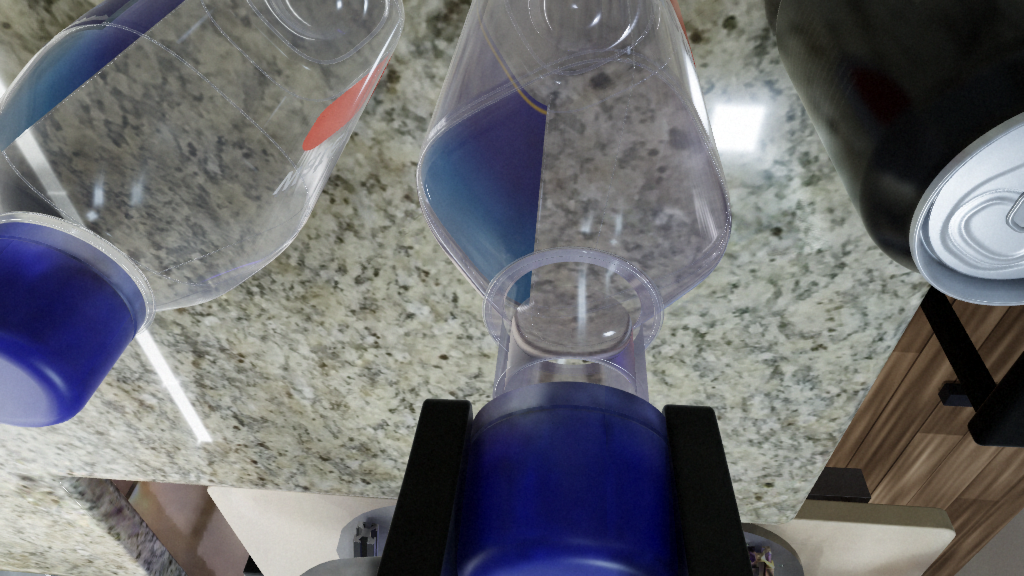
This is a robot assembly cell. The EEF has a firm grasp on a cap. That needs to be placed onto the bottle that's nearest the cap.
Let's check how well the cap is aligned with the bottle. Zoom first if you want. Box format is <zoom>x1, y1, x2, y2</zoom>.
<zoom>400, 196, 780, 576</zoom>
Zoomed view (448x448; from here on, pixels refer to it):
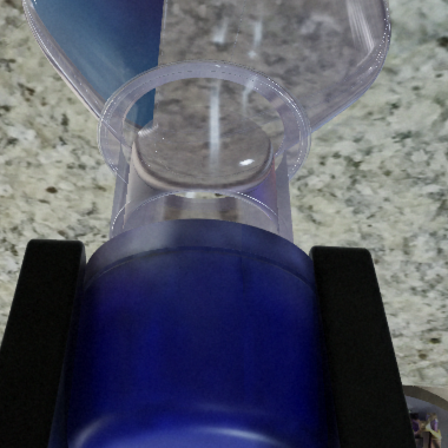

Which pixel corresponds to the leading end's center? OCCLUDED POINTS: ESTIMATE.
[201, 284]

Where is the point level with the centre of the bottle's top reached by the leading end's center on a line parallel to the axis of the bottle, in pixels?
[202, 241]

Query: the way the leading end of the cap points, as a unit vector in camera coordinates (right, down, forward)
[0.08, -0.73, 0.68]

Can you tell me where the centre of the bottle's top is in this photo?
[200, 243]

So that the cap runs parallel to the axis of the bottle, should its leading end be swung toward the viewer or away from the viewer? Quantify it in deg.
away, 4 deg

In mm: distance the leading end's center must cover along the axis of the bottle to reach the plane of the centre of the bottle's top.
6.9 mm

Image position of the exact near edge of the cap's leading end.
[202, 216]

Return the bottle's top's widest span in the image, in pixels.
186 px

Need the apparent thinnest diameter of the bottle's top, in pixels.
111 px

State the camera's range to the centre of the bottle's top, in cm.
10.7 cm

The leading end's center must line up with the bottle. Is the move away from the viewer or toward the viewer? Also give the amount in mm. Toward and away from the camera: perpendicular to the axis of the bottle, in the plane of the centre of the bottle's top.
away, 0.4 mm

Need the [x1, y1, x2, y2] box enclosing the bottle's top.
[109, 181, 294, 295]

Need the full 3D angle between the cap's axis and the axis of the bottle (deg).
4 deg
